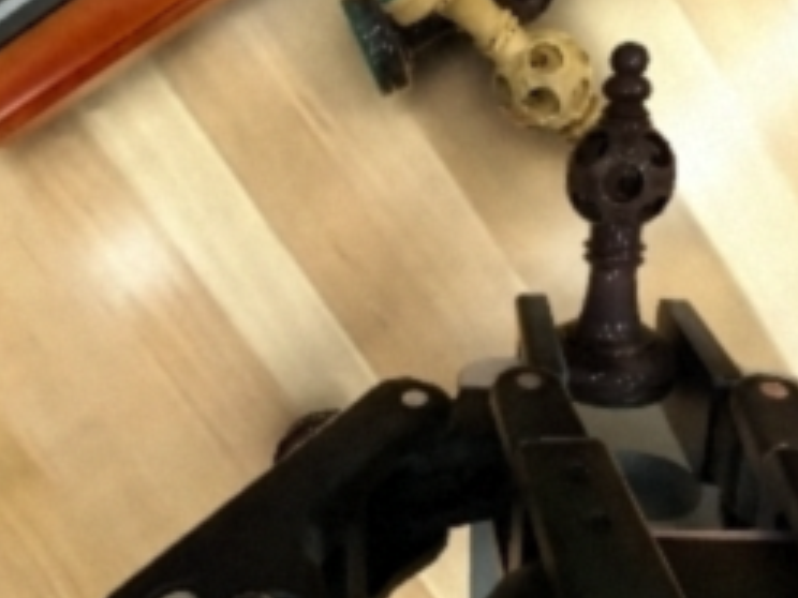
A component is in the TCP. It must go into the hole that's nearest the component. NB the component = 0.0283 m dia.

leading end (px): (605, 378)
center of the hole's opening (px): (633, 482)
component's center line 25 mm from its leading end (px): (612, 264)
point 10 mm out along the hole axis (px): (635, 440)
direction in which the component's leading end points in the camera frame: [-0.01, 0.98, 0.21]
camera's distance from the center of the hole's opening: 18.2 cm
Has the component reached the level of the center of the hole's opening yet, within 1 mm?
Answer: no
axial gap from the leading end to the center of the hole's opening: 26 mm
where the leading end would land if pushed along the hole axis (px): (600, 494)
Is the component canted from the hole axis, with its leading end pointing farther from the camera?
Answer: yes
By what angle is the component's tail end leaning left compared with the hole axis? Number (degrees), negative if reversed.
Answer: -1
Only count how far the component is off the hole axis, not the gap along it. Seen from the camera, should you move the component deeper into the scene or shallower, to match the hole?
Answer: Deeper
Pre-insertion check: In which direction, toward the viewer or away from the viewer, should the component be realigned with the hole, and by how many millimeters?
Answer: Away from the viewer, 7 mm
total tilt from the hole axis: 3°
